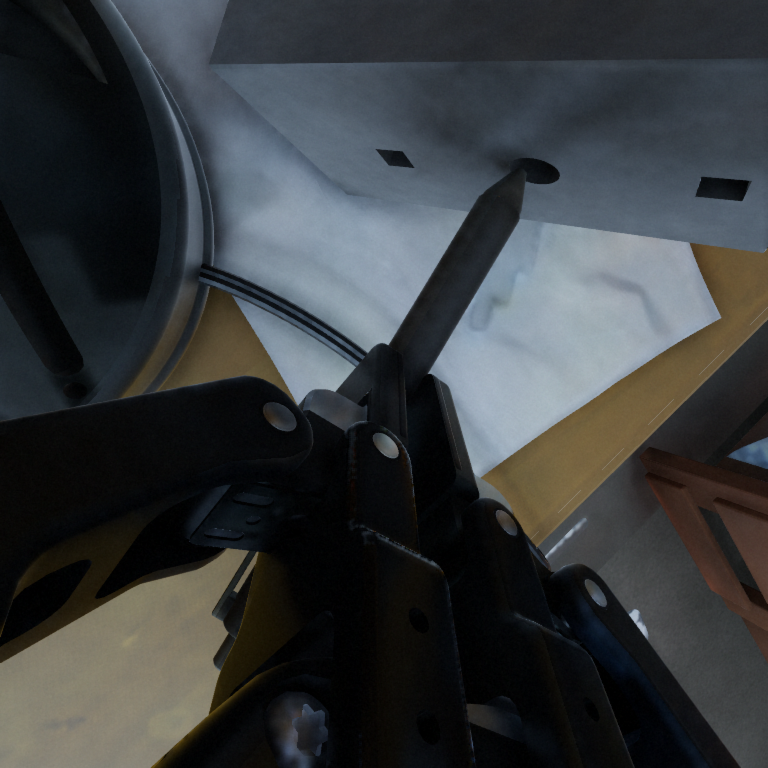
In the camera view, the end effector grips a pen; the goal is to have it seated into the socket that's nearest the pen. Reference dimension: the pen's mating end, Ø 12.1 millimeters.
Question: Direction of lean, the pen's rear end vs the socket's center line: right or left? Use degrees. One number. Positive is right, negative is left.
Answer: -12
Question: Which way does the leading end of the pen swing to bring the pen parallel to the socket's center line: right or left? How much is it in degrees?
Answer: 12 deg left
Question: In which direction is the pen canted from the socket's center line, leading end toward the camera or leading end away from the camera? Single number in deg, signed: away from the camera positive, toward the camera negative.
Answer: 8
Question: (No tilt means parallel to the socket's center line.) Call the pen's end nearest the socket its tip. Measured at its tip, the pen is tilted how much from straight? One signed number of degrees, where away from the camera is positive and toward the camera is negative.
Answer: +8°
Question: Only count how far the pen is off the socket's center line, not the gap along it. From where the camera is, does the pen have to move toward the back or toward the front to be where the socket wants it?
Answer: back
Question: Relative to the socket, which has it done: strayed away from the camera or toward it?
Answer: toward
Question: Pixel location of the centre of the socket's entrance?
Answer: [534, 171]
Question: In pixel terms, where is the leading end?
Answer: [521, 170]
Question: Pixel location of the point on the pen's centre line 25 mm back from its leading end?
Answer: [473, 250]
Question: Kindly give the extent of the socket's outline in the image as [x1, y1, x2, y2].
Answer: [509, 157, 560, 184]
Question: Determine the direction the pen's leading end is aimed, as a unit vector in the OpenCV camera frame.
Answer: [0.52, -0.85, 0.08]
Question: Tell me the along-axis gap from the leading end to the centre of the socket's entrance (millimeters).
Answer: 1.2
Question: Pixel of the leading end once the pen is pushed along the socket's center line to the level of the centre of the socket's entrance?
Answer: [523, 165]
